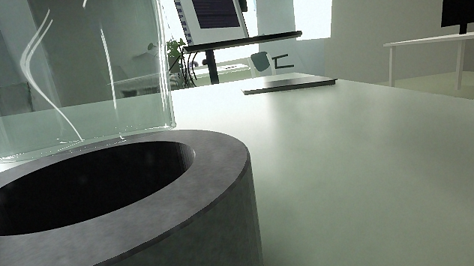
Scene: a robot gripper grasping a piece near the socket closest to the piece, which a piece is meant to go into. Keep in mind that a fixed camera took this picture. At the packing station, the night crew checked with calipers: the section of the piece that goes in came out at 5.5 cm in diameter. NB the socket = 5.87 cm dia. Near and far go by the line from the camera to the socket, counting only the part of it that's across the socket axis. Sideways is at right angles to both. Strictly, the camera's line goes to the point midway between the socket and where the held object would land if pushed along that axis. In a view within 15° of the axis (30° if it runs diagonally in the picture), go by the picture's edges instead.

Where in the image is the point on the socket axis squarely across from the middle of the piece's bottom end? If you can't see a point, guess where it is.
(91, 147)
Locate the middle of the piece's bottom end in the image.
(97, 144)
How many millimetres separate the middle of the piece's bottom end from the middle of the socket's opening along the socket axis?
8.0 mm
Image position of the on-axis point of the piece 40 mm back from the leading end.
(67, 17)
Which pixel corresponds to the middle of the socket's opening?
(99, 172)
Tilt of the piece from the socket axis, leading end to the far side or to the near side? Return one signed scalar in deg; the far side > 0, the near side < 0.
-16
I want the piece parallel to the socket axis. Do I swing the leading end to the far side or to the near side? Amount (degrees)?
Far side, 16 degrees
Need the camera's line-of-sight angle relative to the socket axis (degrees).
73 degrees
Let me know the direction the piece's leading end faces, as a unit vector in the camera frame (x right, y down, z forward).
[0.22, 0.98, 0.02]
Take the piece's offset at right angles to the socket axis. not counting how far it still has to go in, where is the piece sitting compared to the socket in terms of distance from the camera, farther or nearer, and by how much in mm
farther, 2.9 mm
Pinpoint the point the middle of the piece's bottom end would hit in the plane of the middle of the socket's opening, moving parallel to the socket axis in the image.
(104, 168)
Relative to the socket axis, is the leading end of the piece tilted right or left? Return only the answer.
Left
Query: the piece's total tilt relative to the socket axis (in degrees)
16 degrees
